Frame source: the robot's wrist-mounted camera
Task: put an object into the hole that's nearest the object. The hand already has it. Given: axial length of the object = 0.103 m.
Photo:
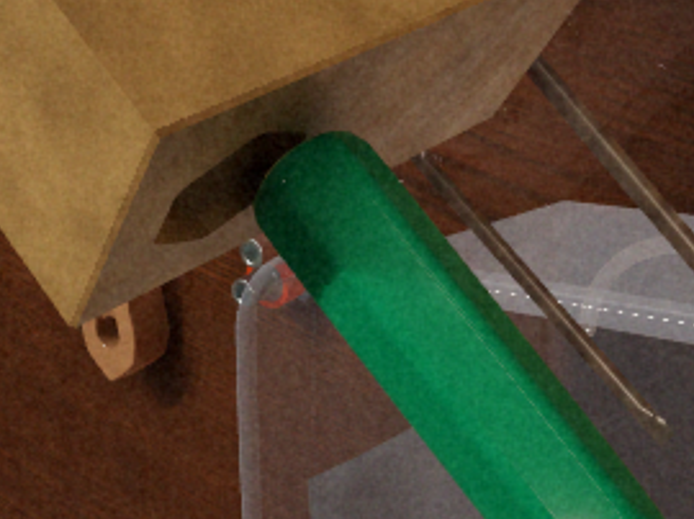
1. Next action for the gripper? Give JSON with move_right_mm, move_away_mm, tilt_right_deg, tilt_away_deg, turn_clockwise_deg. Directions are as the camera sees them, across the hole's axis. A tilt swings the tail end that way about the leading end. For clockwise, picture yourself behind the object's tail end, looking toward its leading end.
{"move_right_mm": -5.7, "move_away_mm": -0.1, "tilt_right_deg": 1, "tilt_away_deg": 0, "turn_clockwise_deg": 0}
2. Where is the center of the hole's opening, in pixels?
(231, 188)
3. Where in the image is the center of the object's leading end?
(293, 159)
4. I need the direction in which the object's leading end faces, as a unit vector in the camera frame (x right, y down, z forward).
[-0.59, -0.75, 0.28]
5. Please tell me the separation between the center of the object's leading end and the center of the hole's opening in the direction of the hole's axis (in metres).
0.0014
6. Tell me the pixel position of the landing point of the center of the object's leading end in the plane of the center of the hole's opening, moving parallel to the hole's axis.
(284, 147)
